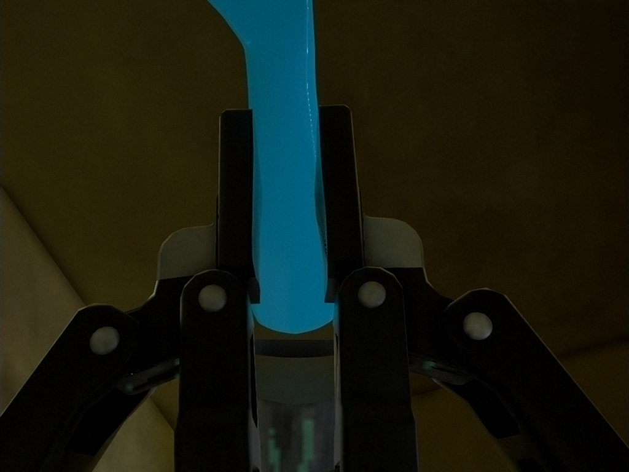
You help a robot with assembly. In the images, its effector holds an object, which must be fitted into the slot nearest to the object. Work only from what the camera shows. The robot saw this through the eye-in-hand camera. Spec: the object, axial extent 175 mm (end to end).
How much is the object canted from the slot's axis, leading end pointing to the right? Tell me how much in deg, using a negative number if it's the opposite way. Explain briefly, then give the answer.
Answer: Leading end at (295, 328)
50 mm back along its center line: (288, 202)
If it were straight, that would be at (299, 183)
The difference has a component of 10.8 px to the left
At about 3.87 px/mm, that's 10.8 / 3.87 = 2.8 mm
Its rear end leans asin(2.8 / 50) = 3° that way, so its leading end points to the right
So: 3

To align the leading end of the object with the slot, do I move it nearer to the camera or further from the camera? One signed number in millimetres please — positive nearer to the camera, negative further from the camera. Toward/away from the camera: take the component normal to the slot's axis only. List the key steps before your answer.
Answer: Leading end at (295, 328), slot at (296, 348)
Gap along the axis ≈ 8.7 mm
Pushed straight in, it lands at (295, 349)
Its miss has a component of 1.0 px nearer to the camera
Scale that way ≈ 2.2 px/mm
Offset = 1.0 / 2.2 = 0.5 mm
So: -0.5

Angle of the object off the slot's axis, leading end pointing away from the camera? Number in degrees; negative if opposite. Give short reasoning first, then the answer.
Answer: Leading end at (295, 328)
50 mm back along its center line: (288, 202)
If it were straight, that would be at (299, 183)
The difference has a component of 16.0 px nearer to the camera
At about 1.86 px/mm, that's 16.0 / 1.86 = 8.6 mm
Its rear end leans asin(8.6 / 50) = 10° that way, so its leading end points further from the camera
So: 10
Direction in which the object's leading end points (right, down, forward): [0.02, 0.74, 0.68]
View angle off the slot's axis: 47°
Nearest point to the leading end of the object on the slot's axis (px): (296, 327)
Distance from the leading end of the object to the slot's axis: 0.5 mm
